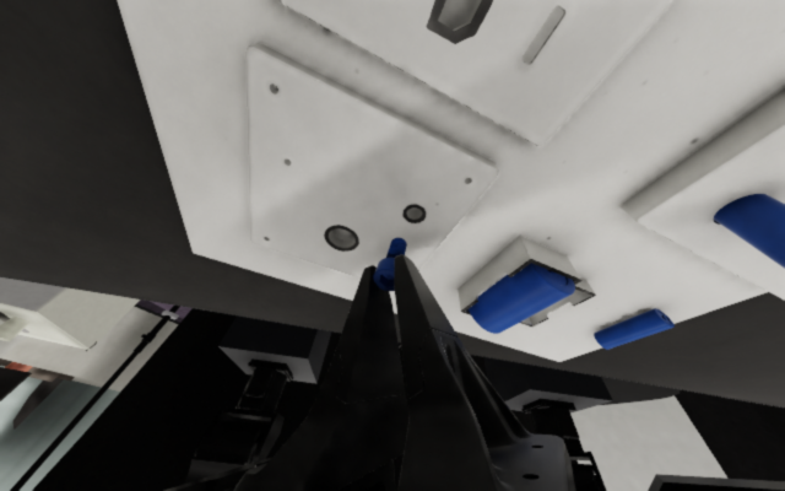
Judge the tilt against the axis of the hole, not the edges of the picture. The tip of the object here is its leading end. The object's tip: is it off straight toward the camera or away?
Away, by 10.3°.
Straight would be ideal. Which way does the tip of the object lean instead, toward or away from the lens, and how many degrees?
Away from the lens, 10.3°
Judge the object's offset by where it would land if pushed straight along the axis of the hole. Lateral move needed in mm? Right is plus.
7.2 mm
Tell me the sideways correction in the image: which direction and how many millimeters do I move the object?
Right, 7.2 mm
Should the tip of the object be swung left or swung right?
It should be swung left.
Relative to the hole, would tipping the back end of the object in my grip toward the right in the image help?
Yes
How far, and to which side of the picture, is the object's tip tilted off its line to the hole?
5.8° to the right
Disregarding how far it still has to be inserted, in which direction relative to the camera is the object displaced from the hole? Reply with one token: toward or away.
away
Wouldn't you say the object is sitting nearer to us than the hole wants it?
No
